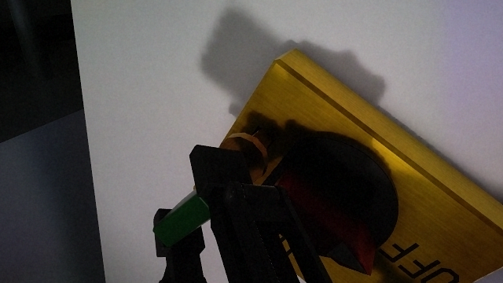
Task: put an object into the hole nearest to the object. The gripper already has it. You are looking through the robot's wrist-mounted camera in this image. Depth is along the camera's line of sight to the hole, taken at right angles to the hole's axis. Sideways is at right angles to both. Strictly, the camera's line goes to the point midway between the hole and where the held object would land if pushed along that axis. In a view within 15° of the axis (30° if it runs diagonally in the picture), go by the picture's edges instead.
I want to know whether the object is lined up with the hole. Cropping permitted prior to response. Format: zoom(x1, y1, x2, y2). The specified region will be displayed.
zoom(210, 90, 310, 190)
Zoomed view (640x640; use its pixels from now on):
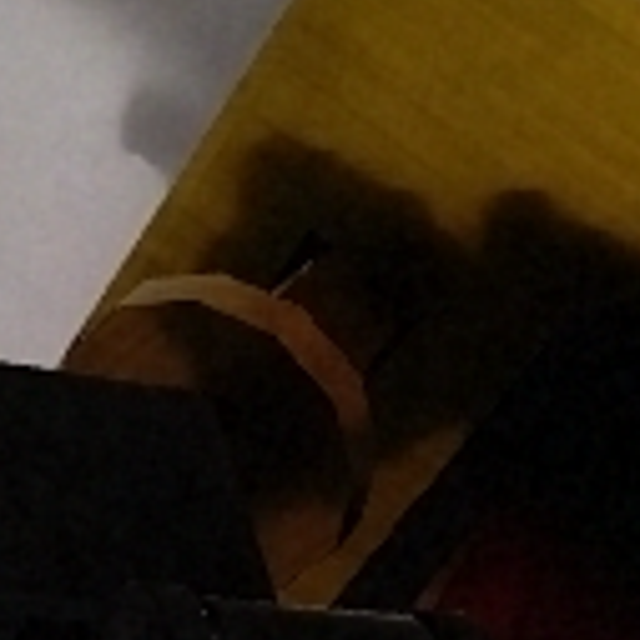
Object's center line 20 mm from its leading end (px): (239, 408)
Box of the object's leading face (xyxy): [279, 240, 404, 362]
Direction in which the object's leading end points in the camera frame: [0.41, -0.41, 0.81]
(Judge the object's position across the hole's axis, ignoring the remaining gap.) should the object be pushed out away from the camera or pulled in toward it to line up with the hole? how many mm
pushed out away from the camera, 3 mm
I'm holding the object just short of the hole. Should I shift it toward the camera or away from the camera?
I should shift it away from the camera.
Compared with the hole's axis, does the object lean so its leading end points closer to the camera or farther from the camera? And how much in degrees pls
0 degrees
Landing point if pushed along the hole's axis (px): (349, 293)
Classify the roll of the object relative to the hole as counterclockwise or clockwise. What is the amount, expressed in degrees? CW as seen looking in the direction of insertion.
Clockwise, 13 degrees
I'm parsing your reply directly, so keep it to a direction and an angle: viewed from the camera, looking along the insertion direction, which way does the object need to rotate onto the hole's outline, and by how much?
counterclockwise 13°
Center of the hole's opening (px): (330, 319)
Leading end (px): (341, 302)
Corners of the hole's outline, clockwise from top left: (312, 237), (412, 316), (349, 398), (252, 322)
